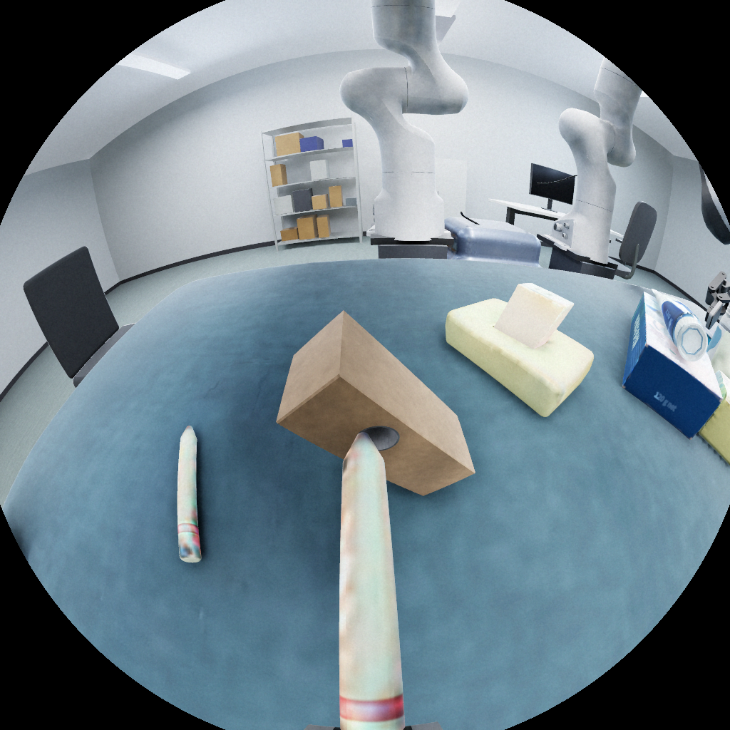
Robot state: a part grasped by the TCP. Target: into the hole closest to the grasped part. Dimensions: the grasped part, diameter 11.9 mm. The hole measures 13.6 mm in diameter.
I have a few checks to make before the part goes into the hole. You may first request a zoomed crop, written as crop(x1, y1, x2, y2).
crop(260, 360, 460, 560)
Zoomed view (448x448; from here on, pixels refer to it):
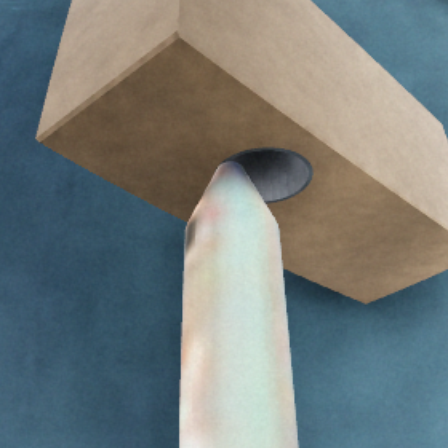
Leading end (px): (230, 168)
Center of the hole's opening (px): (263, 177)
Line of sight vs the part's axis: 48°
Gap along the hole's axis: 0.22 cm
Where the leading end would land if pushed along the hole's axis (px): (229, 156)
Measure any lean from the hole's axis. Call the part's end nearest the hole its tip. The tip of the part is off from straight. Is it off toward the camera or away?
away
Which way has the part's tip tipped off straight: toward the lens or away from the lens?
Away from the lens, by 6°.
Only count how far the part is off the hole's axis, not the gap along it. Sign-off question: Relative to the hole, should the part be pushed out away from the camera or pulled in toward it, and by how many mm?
Out away from the camera, 5.8 mm
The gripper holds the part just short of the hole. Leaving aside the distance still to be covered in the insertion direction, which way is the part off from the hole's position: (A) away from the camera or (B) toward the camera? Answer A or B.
B
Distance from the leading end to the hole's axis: 0.75 cm
